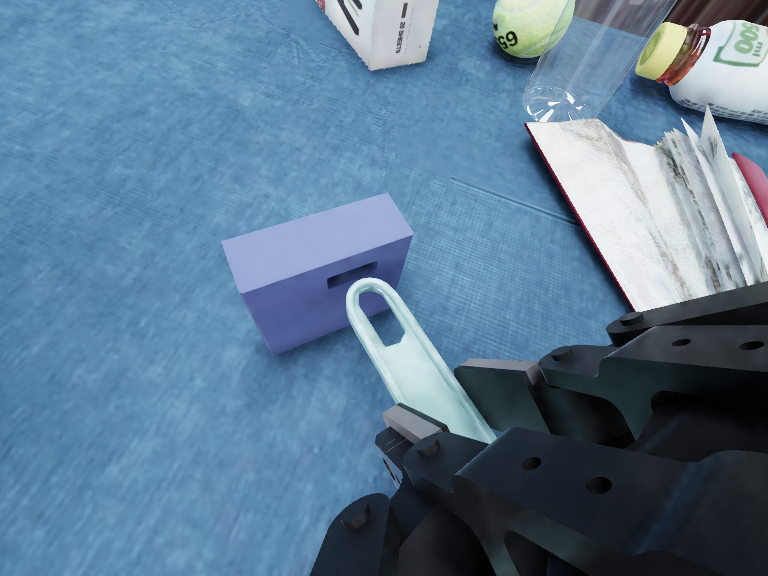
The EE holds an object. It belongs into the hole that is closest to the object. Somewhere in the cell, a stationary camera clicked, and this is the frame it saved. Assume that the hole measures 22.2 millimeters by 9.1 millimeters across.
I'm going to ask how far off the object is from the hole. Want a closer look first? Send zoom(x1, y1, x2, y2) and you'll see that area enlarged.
zoom(250, 170, 540, 460)
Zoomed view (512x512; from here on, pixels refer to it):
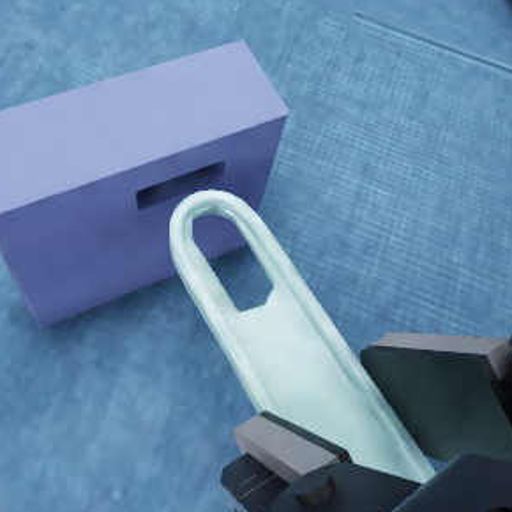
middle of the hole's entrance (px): [181, 185]
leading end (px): [191, 201]
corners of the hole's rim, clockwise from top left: [136, 191], [226, 158], [223, 179], [137, 211]
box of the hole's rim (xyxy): [136, 158, 226, 211]
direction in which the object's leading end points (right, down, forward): [-0.52, -0.78, 0.35]
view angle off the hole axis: 63 deg
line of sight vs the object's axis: 67 deg
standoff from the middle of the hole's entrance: 4.6 mm
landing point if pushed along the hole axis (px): [183, 185]
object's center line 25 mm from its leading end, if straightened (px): [240, 296]
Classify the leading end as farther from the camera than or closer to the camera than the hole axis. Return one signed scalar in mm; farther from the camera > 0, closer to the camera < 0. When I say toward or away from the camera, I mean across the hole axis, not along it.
+0.1
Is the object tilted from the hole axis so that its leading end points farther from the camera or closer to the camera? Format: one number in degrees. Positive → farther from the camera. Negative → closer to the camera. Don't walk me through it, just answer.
-2
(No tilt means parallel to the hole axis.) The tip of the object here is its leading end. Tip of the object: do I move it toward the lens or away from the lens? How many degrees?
Away from the lens, 2°
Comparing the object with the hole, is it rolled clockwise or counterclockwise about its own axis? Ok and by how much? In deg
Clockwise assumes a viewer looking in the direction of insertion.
0 deg
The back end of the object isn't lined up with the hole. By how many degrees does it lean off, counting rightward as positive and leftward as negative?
+5°
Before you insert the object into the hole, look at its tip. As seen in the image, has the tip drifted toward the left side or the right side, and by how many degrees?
The left side, 5 degrees
